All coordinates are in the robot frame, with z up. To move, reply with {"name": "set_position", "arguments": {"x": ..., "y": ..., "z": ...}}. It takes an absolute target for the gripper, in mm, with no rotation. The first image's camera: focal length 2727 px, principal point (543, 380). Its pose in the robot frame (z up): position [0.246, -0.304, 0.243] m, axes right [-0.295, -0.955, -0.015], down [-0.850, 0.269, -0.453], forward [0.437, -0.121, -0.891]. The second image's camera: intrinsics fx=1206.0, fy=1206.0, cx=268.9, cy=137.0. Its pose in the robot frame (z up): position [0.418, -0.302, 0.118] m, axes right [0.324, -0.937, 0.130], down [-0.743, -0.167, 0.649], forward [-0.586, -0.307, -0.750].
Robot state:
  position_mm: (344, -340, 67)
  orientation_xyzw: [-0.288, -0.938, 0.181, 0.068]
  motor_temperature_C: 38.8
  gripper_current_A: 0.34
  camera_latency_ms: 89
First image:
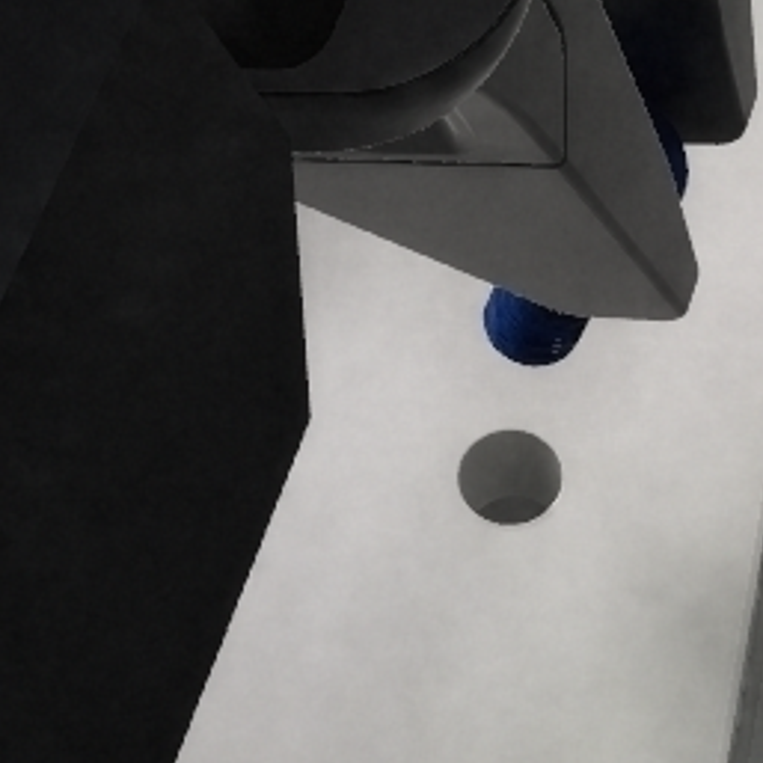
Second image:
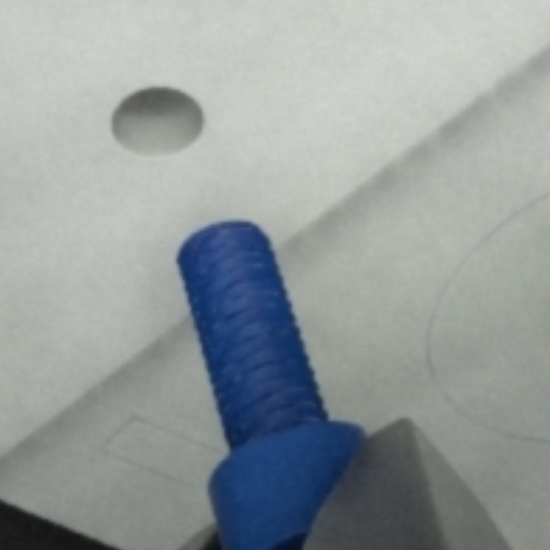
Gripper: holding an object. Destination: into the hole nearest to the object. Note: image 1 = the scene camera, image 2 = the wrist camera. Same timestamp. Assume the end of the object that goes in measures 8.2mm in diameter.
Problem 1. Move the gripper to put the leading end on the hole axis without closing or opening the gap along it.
{"name": "set_position", "arguments": {"x": 340, "y": -336, "z": 67}}
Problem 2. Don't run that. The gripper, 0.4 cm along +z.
{"name": "set_position", "arguments": {"x": 344, "y": -340, "z": 71}}
